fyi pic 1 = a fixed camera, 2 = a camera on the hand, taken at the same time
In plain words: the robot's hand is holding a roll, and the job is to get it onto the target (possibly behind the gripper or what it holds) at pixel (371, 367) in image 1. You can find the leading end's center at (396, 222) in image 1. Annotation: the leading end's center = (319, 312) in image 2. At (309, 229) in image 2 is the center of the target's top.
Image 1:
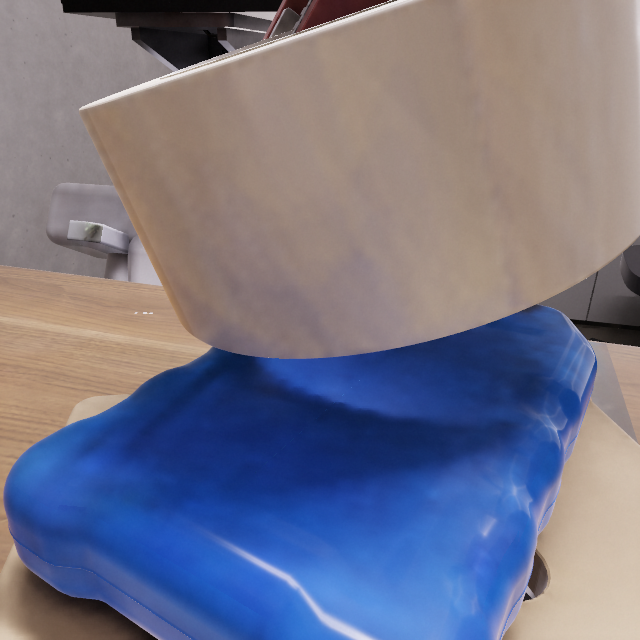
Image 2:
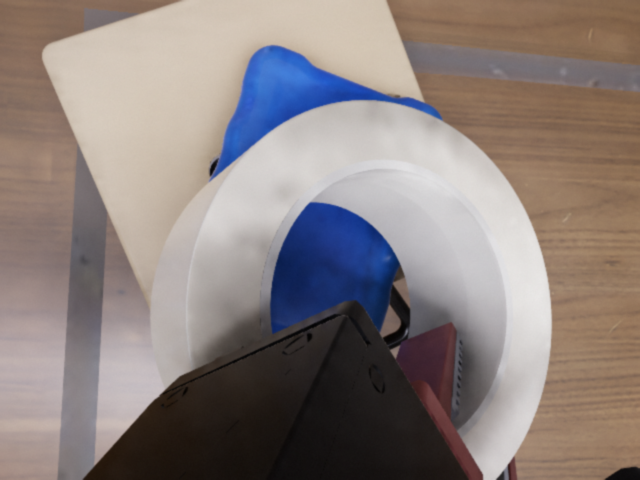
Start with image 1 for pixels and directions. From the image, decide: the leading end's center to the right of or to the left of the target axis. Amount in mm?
4 mm right
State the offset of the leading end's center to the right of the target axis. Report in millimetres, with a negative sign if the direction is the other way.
4
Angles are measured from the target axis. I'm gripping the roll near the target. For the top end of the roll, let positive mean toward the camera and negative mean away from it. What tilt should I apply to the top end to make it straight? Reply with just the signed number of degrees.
-6
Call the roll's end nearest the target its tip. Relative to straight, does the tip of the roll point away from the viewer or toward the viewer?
away
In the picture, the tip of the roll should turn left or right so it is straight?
left
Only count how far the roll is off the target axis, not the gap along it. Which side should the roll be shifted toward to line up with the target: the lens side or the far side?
the lens side
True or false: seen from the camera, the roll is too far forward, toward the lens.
False
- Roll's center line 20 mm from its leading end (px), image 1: (377, 145)
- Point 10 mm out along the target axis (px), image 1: (373, 328)
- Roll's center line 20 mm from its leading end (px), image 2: (347, 311)
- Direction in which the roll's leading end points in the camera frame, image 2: [-0.45, 0.13, 0.89]
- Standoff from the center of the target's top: 27 mm
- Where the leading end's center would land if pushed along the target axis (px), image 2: (307, 302)
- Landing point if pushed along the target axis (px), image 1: (389, 317)
